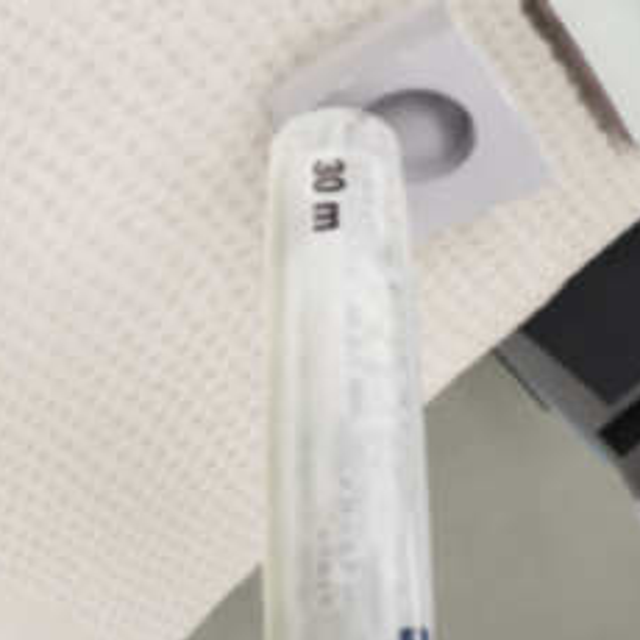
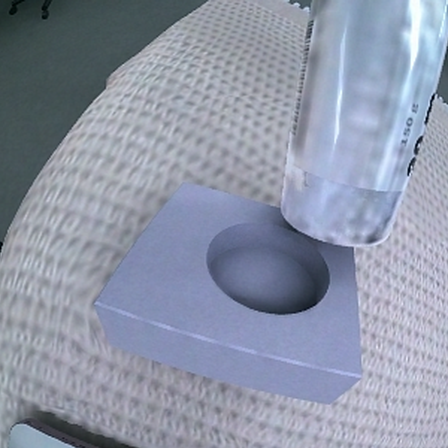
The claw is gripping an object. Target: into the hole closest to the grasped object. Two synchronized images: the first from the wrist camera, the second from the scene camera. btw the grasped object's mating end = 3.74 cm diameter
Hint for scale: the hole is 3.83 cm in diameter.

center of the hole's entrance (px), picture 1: [414, 138]
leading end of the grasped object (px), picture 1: [334, 148]
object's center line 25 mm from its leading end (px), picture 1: [336, 208]
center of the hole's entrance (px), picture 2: [270, 261]
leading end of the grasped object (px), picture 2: [335, 219]
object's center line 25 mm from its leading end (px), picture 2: [352, 147]
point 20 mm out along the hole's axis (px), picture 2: [289, 207]
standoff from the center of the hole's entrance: 11 mm
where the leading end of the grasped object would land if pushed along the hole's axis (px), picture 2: [324, 242]
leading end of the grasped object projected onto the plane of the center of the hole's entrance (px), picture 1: [333, 130]

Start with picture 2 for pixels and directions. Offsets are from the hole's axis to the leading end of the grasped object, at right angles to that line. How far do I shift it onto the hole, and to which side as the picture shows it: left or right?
14 mm to the left

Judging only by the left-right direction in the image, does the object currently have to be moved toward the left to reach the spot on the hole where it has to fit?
Yes

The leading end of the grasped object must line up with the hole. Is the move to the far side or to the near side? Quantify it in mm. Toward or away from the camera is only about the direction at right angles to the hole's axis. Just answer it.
20 mm to the near side

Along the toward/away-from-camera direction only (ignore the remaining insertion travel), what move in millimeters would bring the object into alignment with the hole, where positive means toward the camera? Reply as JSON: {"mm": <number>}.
{"mm": 20}

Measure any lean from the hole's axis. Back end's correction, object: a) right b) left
a

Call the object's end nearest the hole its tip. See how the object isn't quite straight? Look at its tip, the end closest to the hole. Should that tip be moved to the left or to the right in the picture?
Left

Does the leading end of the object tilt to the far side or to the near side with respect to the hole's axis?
near side

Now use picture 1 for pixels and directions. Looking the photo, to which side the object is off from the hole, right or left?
Left

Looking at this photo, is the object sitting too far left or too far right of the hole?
It's sitting too far left.
